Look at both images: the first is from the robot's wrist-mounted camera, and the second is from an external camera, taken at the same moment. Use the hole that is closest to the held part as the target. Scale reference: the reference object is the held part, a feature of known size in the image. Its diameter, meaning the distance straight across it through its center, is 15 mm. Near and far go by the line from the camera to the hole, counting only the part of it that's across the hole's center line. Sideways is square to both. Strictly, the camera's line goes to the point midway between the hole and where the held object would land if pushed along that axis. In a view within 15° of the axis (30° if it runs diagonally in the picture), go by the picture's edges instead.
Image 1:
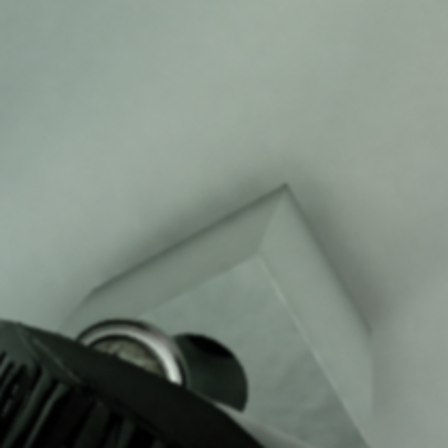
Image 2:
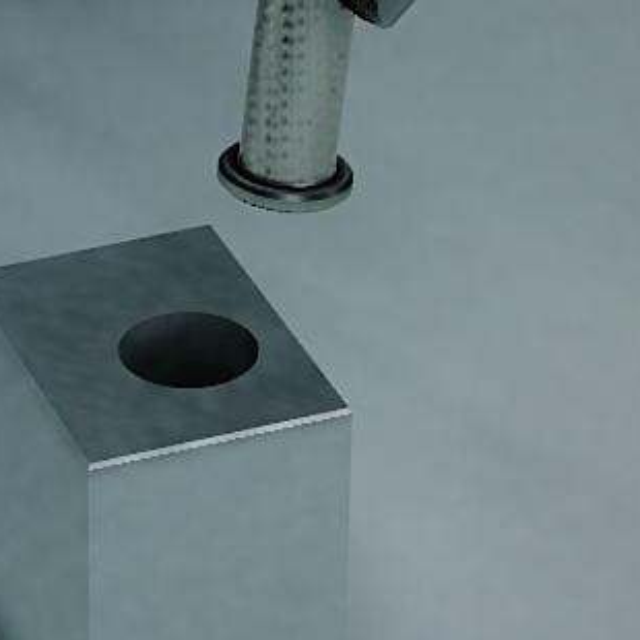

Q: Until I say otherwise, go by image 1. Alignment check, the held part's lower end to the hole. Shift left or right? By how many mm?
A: Right, 7.6 mm
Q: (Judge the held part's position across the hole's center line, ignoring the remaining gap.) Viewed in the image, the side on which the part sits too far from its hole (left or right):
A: Left
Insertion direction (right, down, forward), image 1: [0.24, -0.29, 0.93]
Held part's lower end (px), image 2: (284, 182)
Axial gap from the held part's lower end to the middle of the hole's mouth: 20.7 mm
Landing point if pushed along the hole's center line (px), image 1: (165, 317)
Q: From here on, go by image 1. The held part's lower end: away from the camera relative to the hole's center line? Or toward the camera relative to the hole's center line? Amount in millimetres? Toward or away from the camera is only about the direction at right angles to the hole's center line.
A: Toward, 7.5 mm
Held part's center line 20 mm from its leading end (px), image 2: (305, 18)
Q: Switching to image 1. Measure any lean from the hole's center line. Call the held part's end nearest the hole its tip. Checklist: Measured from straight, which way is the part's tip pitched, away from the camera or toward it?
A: The tip is pitched 2.6° away from the camera.
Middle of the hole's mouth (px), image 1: (191, 386)
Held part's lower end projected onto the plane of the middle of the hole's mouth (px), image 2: (281, 340)
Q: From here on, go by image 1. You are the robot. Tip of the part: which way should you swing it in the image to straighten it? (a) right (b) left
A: b
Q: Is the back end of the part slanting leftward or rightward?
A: It slants leftward.
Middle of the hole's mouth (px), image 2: (188, 349)
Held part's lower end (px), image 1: (128, 378)
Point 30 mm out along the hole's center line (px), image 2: (189, 117)
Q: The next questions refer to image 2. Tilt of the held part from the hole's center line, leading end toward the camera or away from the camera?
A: Toward
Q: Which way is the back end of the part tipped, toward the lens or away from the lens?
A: Away from the lens
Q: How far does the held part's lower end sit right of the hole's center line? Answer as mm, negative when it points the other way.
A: 10.5
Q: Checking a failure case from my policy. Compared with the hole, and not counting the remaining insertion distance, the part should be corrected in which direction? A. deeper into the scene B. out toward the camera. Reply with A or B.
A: B
